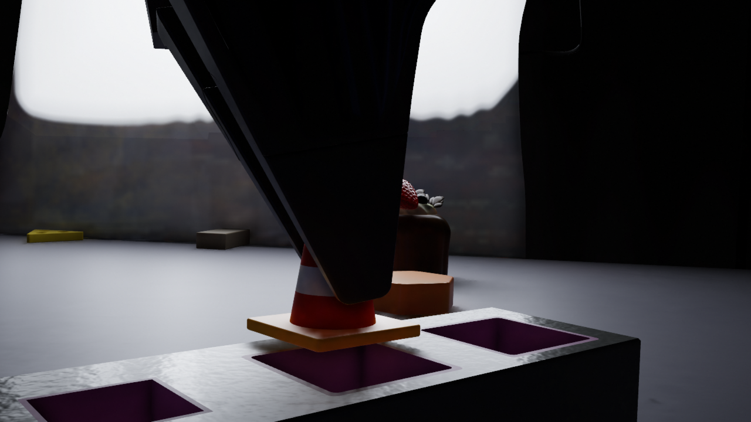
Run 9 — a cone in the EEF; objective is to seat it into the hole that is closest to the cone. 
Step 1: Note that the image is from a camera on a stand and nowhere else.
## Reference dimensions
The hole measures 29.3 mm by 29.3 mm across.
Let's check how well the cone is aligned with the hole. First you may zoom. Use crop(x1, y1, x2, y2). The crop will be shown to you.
crop(120, 12, 530, 422)
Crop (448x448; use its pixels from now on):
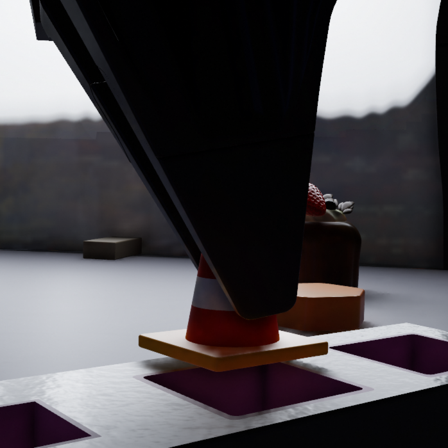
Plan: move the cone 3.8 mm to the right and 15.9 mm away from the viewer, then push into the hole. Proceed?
Not yet. That move goes the wrong way. Shift the cone 3.8 mm to the right and 15.9 mm toward the viewer. Then guide it straight in.
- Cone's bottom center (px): [232, 350]
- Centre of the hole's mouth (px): [251, 382]
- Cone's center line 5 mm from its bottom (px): [233, 326]
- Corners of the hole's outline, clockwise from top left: [140, 376], [264, 357], [365, 388], [234, 417]
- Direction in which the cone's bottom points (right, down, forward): [-0.02, 1.00, 0.03]
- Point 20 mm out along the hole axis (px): [254, 273]
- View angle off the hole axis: 75.1 degrees
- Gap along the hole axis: 2.3 mm
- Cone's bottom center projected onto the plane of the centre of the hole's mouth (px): [232, 361]
